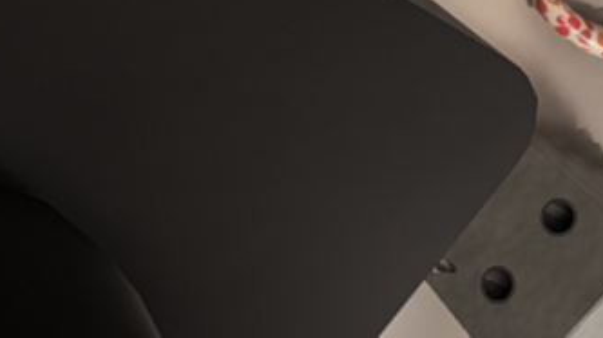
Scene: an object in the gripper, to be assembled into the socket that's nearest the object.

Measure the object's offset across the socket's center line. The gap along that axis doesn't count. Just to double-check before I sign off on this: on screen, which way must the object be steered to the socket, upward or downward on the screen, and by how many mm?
Upward, 0.8 mm
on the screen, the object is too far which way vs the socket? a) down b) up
a
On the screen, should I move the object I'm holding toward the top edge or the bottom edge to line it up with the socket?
top
